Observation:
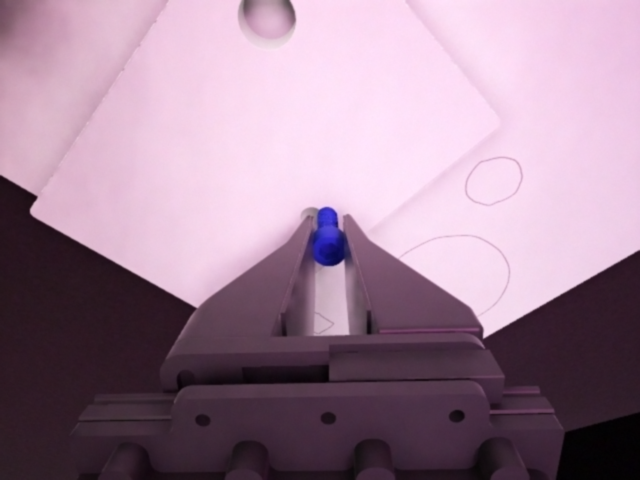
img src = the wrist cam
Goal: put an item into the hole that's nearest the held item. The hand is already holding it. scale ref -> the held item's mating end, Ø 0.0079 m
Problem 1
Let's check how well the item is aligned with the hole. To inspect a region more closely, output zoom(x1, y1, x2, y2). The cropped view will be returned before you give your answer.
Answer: zoom(290, 190, 390, 290)
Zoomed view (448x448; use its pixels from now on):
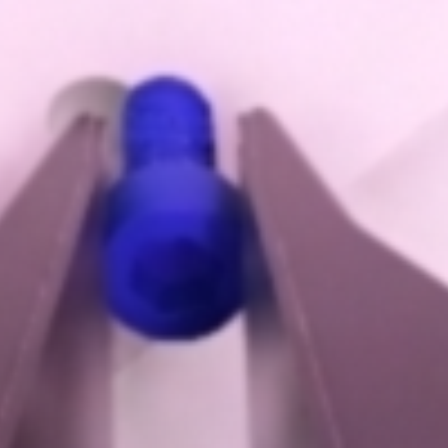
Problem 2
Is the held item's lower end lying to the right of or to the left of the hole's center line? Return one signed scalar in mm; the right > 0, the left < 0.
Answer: 6.3
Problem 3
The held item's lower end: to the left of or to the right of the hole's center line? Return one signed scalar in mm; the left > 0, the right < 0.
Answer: -6.3
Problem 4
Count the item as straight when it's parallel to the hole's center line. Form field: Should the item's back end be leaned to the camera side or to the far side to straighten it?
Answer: The back end should be leaned 7.8° to the far side.
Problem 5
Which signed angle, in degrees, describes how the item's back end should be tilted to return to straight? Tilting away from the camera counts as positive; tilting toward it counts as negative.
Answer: +7.8°
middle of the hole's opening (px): [97, 119]
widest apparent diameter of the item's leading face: 89 px
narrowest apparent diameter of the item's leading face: 79 px
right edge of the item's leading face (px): [212, 113]
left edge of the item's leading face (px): [122, 116]
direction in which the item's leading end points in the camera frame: [-0.01, -0.50, 0.87]
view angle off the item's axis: 26.5 degrees
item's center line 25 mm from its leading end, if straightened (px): [179, 293]
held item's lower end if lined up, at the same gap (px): [97, 127]
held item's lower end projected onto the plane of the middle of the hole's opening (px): [166, 106]
